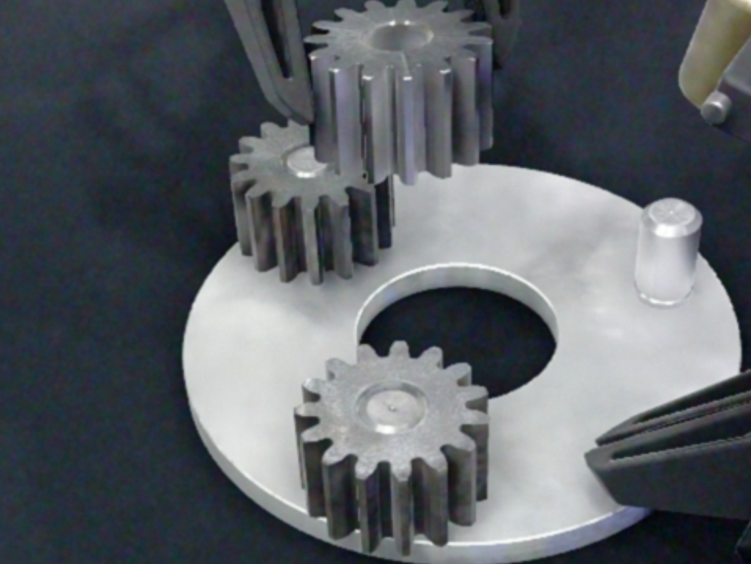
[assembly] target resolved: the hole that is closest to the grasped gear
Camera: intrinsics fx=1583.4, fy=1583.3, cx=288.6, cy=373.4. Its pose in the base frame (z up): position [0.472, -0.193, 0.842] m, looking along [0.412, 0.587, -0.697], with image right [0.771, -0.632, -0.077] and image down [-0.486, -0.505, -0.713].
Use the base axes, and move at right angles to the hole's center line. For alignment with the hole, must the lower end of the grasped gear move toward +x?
yes
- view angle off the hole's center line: 47°

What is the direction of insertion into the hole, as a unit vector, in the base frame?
[0.00, 0.00, -1.00]

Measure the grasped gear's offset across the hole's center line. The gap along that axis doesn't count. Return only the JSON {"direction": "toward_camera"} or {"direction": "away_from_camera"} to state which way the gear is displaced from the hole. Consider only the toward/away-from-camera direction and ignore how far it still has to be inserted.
{"direction": "away_from_camera"}

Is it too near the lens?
No

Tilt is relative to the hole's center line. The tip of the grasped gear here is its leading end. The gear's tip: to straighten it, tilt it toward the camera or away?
Away, by 8°.

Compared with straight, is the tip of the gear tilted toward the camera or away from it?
The tip is tilted 8° toward the camera.
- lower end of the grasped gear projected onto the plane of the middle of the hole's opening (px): (406, 302)
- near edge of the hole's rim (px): (459, 402)

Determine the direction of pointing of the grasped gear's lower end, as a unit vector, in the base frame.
[-0.09, -0.10, -0.99]
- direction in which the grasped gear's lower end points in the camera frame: [0.07, 0.80, 0.59]
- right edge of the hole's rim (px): (559, 327)
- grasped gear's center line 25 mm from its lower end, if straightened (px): (397, 48)
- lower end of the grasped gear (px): (400, 140)
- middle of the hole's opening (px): (456, 330)
